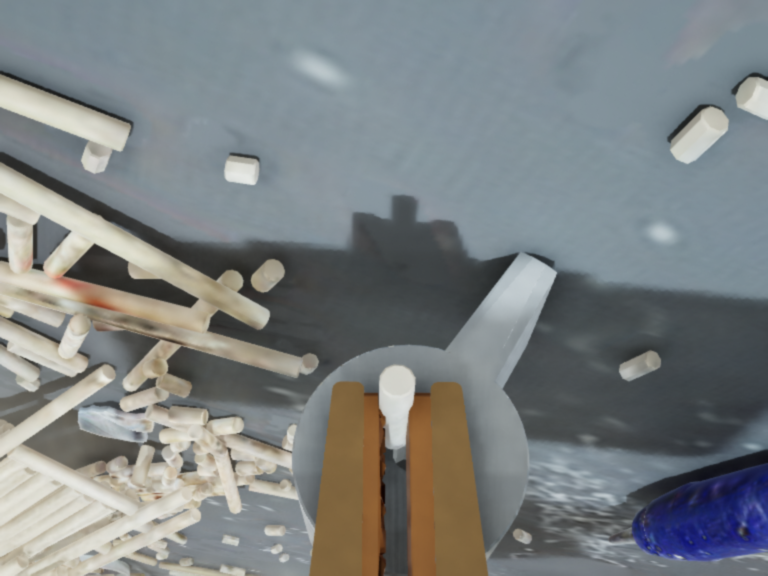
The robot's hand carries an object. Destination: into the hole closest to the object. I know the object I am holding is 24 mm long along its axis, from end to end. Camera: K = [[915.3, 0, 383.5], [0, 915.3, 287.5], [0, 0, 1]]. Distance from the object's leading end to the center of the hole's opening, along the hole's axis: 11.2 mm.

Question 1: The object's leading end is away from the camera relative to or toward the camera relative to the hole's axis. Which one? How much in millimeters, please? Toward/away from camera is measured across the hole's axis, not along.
toward, 0.8 mm

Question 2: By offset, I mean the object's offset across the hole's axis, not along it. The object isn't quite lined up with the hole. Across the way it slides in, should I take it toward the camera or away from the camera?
away
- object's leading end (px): [393, 435]
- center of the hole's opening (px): [411, 453]
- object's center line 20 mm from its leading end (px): [396, 389]
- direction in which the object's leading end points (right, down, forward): [-0.01, 0.44, 0.90]
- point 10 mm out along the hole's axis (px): [414, 435]
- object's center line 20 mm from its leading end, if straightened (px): [398, 390]
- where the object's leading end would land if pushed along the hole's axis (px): [391, 455]
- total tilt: 1°
